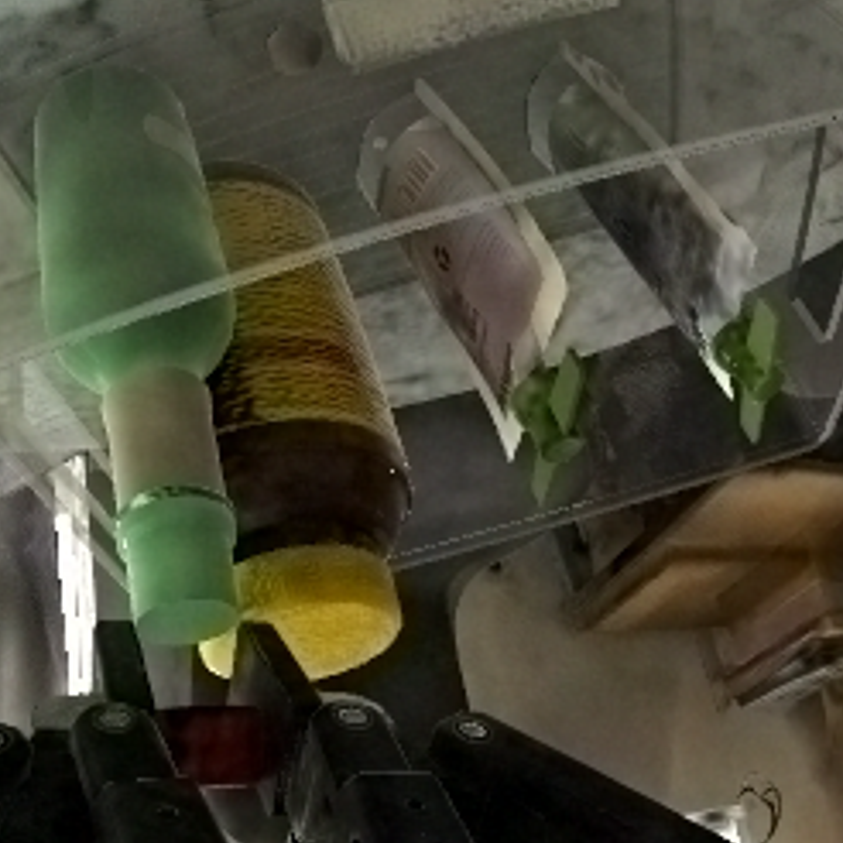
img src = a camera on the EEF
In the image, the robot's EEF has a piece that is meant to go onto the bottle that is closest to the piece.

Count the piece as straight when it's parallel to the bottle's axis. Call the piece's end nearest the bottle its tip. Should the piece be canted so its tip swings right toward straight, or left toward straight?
Left

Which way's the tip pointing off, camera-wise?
Toward the camera.

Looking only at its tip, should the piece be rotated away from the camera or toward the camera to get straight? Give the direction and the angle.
Away from the camera, 14.1°

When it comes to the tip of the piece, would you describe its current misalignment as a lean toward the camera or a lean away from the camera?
Toward

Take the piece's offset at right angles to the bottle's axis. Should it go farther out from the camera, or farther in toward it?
Farther out from the camera, 12.6 mm.

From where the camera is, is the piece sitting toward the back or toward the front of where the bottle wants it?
front

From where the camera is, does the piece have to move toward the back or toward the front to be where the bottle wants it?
back
